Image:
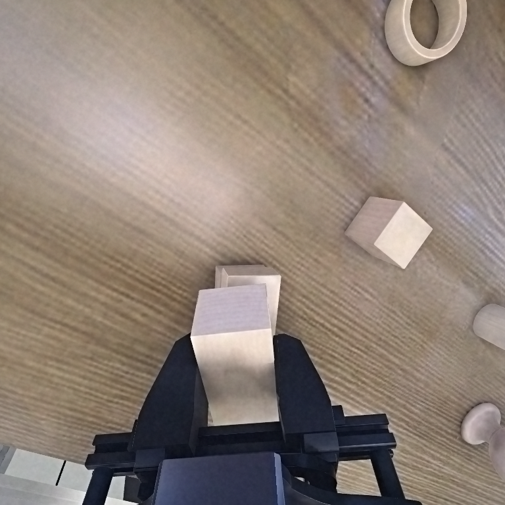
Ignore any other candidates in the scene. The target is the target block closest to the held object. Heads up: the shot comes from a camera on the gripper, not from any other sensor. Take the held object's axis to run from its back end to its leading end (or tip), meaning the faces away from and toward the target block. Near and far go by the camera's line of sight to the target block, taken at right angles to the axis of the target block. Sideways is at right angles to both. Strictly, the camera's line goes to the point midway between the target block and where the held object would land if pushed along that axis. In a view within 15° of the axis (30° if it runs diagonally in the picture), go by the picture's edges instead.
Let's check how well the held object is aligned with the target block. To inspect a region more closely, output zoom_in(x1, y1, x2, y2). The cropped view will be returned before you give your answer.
zoom_in(110, 150, 390, 430)
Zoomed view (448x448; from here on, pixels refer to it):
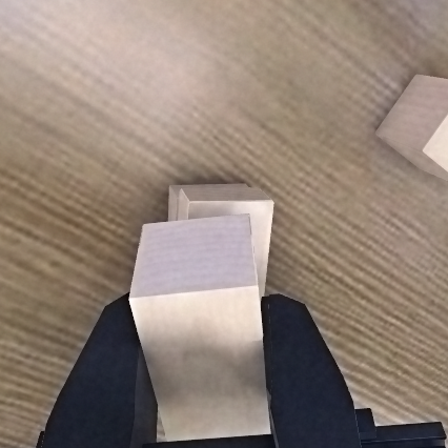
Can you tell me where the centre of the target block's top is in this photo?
[225, 288]
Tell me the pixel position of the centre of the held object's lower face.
[209, 300]
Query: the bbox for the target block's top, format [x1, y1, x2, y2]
[176, 200, 276, 373]
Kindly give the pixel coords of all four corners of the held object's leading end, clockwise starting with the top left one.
[142, 223], [249, 212], [264, 364], [176, 372]
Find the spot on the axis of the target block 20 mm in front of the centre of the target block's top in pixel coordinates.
[244, 321]
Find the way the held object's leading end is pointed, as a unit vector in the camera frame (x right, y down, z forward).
[-0.03, -0.50, 0.87]
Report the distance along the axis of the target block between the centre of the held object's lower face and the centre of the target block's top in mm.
12 mm
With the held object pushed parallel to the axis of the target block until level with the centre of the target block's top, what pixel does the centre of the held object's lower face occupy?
[200, 281]
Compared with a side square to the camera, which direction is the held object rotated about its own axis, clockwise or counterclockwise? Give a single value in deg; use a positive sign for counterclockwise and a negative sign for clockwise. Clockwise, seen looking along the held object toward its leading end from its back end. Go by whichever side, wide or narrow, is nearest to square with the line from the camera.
+7
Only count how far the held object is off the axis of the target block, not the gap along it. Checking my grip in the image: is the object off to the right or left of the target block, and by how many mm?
Left, 6 mm
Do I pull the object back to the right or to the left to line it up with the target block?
right
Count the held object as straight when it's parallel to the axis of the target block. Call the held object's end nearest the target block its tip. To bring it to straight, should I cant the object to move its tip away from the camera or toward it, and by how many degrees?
Tip away from the camera, 8°
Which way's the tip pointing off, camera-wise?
Toward the camera.
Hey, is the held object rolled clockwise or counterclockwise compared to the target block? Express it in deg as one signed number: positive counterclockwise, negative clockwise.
+13
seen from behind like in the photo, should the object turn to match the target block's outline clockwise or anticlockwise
clockwise
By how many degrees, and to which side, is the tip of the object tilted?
19° to the right
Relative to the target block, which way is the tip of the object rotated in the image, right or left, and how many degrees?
Right, 19 degrees
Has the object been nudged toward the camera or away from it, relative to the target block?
Toward it
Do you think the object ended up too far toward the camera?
Yes
